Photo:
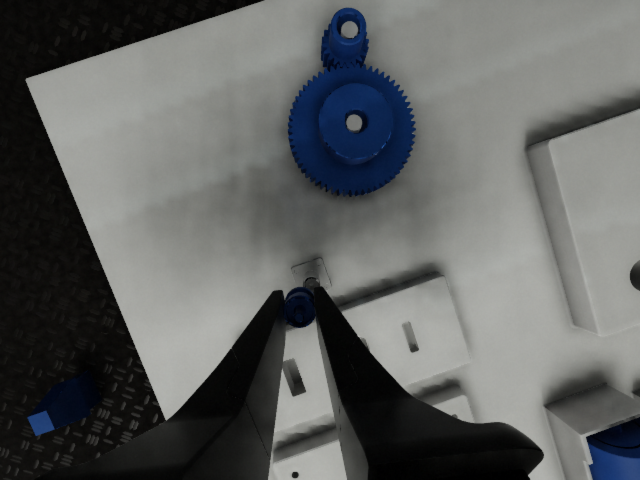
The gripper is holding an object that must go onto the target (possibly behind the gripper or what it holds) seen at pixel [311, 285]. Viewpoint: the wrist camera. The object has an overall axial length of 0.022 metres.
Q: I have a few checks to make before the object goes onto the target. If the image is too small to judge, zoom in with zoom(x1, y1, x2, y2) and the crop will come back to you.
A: zoom(250, 260, 350, 360)
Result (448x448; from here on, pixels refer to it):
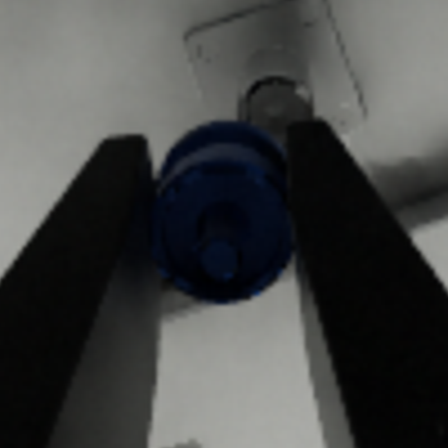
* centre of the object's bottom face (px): [227, 188]
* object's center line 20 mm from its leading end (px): [220, 250]
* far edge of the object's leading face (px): [223, 257]
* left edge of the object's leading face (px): [157, 184]
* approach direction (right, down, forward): [-0.04, -0.06, 1.00]
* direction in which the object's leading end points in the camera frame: [-0.05, -0.03, 1.00]
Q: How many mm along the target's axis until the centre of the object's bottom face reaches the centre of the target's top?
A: Unclear from nearly end-on: roughly 0 to 9 mm. A look from the side would help.
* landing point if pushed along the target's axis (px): [227, 185]
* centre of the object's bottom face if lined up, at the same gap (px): [275, 113]
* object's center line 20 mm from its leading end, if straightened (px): [218, 258]
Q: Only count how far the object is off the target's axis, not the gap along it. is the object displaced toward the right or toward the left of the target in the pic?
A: toward the left
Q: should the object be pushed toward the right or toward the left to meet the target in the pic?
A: toward the right
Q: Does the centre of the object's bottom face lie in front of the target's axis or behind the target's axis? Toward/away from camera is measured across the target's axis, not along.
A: behind
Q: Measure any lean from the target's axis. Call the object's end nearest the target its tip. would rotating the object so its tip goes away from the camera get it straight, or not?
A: no
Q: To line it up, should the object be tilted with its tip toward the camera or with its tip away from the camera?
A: Tilt it 2° with its tip toward the camera.
